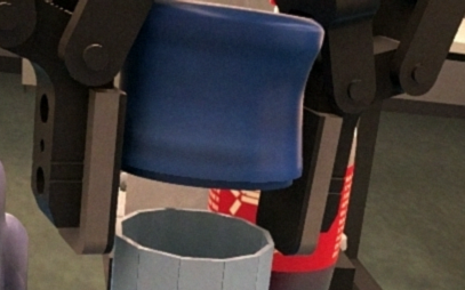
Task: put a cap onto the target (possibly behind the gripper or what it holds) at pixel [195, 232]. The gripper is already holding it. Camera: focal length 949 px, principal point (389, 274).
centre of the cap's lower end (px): (205, 172)
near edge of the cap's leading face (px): (204, 188)
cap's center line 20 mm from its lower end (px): (213, 88)
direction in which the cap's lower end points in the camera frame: [-0.13, 0.96, 0.24]
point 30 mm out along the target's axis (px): (207, 112)
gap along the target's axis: 16.0 mm
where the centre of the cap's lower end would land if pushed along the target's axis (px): (199, 236)
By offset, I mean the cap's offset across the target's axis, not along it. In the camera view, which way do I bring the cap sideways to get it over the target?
To the left
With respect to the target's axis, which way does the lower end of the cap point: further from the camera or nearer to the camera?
nearer
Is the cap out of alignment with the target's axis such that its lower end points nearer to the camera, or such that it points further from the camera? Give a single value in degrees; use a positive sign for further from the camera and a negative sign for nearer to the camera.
-6
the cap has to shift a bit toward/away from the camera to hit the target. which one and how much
away, 2.5 mm
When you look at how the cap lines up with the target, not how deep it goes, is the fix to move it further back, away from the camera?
Yes
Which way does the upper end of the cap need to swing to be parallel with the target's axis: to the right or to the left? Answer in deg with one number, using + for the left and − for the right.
-1
